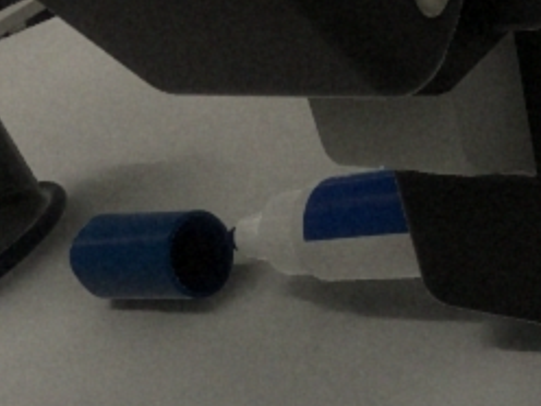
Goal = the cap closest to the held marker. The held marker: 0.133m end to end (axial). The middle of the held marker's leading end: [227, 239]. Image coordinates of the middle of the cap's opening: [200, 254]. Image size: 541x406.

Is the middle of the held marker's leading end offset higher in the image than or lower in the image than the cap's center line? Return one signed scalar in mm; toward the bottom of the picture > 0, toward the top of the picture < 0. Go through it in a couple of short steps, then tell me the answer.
Leading end at [227, 239], cap at [200, 254]
Gap along the axis ≈ 8.8 mm
Pushed straight in, it lands at [195, 240]
Its miss has a component of 14.2 px toward the top of the picture
Scale that way ≈ 5.54 px/mm
Offset = 14.2 / 5.54 = 2.6 mm
Final answer: -2.6
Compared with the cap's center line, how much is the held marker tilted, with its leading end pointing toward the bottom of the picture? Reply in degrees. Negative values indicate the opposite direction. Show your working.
Leading end at [227, 239]
30 mm back along its center line: [355, 226]
If it were straight, that would be at [358, 234]
The difference has a component of 7.3 px toward the top of the picture
At about 6.78 px/mm, that's 7.3 / 6.78 = 1.1 mm
Its tail end leans asin(1.1 / 30) = 2° that way, so its leading end points toward the bottom of the picture
Final answer: 2
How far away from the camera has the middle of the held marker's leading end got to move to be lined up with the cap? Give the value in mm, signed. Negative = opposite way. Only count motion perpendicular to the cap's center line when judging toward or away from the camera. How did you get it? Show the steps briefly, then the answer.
Leading end at [227, 239], cap at [200, 254]
Gap along the axis ≈ 8.8 mm
Pushed straight in, it lands at [195, 240]
Its miss has a component of 4.9 px nearer to the camera
Scale that way ≈ 4.3 px/mm
Offset = 4.9 / 4.3 = 1.1 mm
Final answer: 1.1
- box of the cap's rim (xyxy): [170, 216, 229, 292]
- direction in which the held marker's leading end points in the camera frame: [-0.60, -0.02, 0.80]
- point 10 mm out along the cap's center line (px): [237, 253]
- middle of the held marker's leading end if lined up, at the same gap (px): [232, 253]
